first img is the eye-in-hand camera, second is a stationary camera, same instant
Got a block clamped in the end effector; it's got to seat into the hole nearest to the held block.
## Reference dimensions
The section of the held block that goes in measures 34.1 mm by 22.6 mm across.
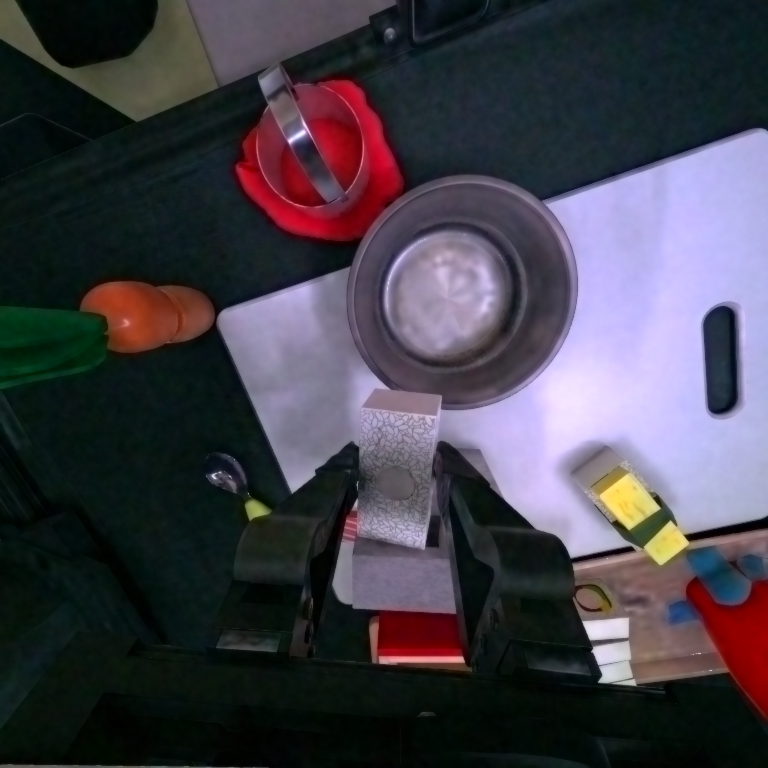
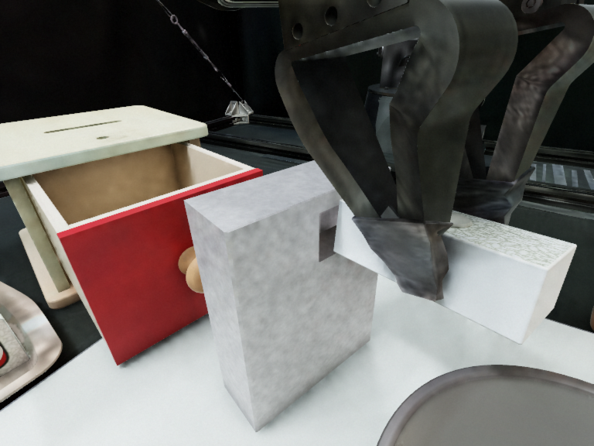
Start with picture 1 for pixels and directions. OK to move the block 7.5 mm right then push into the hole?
Not yet. Tilt the block's back end 5° to the far side, pivoting on its leading end. Turn it 12° counterclockwise, as seen from its back end. Then make that move, and slide it straight in.
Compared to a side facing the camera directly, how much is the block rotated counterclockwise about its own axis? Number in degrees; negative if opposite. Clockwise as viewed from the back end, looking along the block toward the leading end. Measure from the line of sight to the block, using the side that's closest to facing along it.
-11
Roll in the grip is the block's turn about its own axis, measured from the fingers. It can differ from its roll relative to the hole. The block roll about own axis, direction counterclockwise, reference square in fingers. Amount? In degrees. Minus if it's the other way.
-11
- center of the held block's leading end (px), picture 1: (394, 526)
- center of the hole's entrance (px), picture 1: (409, 529)
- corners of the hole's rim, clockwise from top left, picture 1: (376, 512), (440, 515), (446, 547), (373, 544)
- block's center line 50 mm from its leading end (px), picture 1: (397, 441)
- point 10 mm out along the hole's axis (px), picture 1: (409, 512)
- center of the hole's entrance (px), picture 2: (348, 224)
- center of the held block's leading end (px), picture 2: (362, 220)
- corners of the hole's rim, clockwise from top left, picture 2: (319, 213), (376, 188), (372, 233), (318, 262)
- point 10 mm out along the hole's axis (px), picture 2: (366, 233)
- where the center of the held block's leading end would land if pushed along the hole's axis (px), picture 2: (360, 219)
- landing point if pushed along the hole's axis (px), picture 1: (394, 528)
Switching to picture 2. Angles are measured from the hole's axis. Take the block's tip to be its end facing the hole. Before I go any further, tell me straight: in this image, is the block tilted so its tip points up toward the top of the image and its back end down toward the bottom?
No
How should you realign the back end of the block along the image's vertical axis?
Tilt it down
